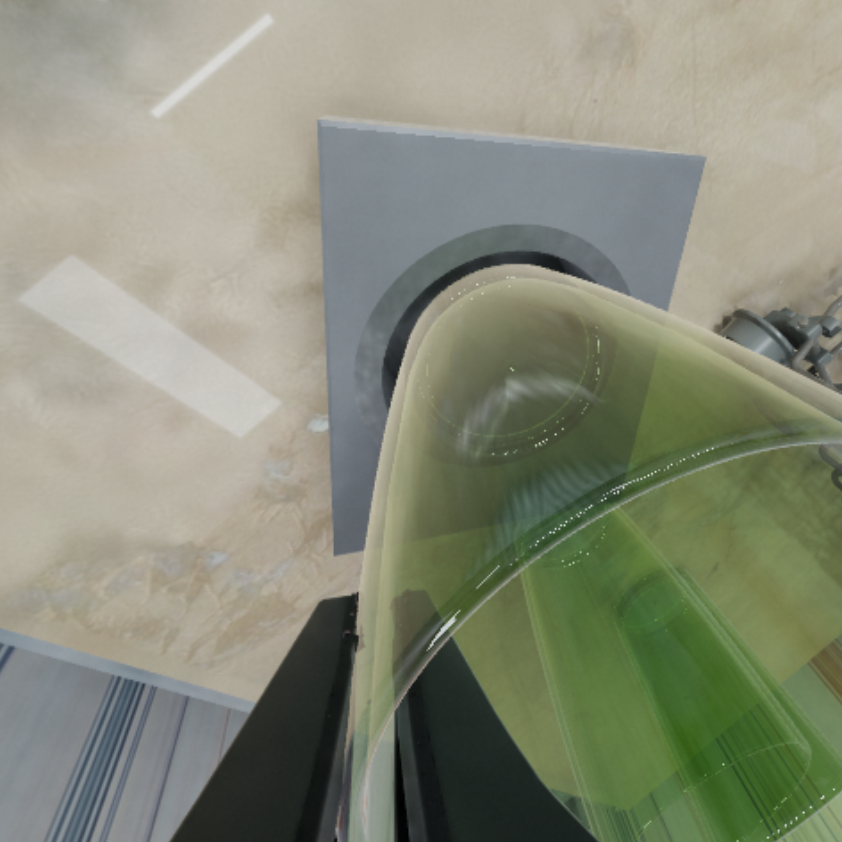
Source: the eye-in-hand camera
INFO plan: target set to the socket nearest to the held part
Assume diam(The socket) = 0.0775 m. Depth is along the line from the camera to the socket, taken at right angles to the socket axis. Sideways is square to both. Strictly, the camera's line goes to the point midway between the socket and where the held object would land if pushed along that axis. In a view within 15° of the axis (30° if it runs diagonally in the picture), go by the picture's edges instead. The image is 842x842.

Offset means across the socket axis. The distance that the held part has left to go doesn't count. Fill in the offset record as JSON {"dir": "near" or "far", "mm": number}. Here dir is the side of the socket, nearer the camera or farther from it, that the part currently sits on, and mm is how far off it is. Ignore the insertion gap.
{"dir": "near", "mm": 5}

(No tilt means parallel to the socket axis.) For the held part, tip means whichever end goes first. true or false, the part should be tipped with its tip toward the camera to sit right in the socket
true
